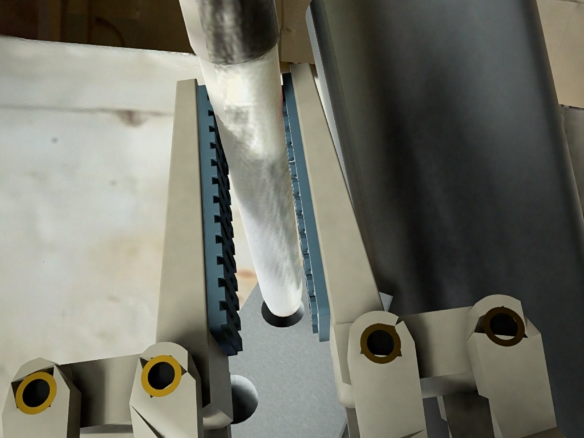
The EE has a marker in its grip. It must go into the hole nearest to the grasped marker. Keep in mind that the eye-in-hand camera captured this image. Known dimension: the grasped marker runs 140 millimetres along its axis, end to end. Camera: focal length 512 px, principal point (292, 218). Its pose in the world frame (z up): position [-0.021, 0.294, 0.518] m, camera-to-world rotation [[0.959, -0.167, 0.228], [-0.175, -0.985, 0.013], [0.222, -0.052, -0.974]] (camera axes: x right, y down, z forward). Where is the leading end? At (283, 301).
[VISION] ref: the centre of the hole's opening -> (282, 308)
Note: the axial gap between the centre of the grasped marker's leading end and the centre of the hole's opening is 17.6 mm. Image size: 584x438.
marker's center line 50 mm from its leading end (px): (269, 226)
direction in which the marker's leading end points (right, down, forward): [0.07, 0.57, 0.82]
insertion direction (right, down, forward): [-0.01, 0.72, 0.70]
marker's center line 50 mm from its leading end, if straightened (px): (283, 202)
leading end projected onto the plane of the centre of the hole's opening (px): (284, 328)
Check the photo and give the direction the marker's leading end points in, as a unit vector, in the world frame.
[0.16, -0.56, -0.81]
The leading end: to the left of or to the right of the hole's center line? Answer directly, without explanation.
right
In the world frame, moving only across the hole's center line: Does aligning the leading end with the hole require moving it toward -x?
no
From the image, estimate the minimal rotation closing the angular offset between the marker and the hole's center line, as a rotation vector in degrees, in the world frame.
[-9, 5, -6]
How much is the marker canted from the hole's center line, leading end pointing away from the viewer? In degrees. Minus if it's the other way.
11
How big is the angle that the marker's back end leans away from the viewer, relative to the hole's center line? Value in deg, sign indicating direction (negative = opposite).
-11
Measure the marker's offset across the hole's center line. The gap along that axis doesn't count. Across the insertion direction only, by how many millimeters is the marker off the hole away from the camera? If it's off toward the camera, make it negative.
-9.6 mm
